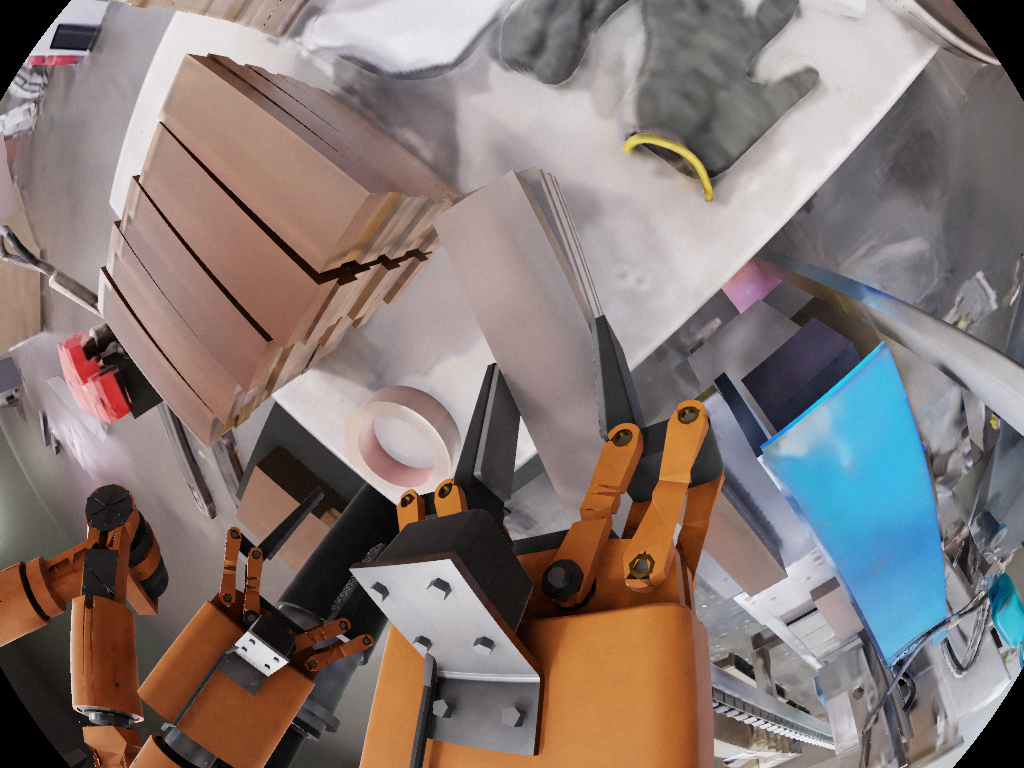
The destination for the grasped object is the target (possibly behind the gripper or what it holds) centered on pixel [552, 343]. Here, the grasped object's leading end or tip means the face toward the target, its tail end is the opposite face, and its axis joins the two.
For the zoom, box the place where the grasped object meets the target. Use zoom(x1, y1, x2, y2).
zoom(270, 50, 900, 680)
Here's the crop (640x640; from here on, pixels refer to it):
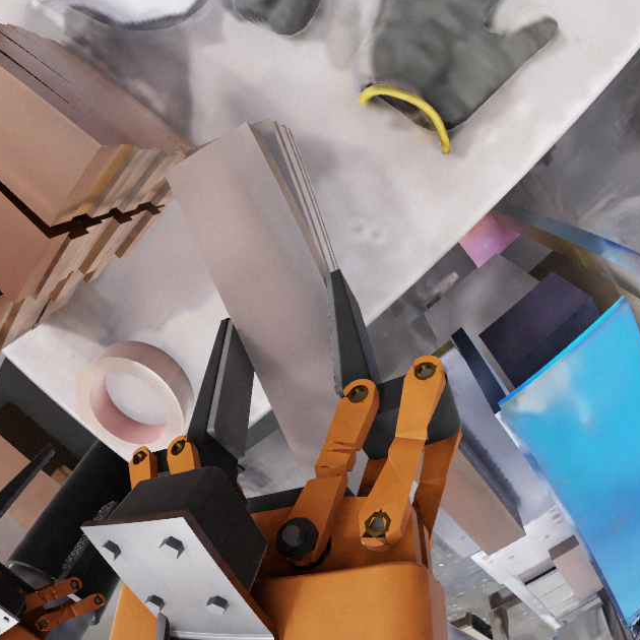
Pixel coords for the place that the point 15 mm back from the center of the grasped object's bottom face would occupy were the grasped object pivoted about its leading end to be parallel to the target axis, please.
(294, 332)
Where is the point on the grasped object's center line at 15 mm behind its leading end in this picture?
(288, 326)
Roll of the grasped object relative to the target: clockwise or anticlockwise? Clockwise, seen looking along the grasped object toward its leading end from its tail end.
Anticlockwise
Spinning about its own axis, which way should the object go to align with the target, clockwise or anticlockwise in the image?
It should go clockwise.
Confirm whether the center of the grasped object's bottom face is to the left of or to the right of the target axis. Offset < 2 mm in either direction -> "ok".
Right
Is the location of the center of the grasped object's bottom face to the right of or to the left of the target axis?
Right
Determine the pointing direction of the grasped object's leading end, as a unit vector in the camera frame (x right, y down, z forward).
[0.35, -0.25, 0.90]
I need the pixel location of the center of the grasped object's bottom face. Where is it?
(296, 319)
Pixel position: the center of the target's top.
(287, 297)
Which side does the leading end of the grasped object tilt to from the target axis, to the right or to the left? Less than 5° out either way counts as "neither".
Right
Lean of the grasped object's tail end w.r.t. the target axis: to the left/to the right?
Left
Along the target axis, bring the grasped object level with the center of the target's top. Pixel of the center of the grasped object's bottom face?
(300, 303)
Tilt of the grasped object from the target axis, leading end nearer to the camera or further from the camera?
Further
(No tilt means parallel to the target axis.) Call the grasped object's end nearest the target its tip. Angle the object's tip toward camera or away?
toward
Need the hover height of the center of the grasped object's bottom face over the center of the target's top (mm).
22.3 mm
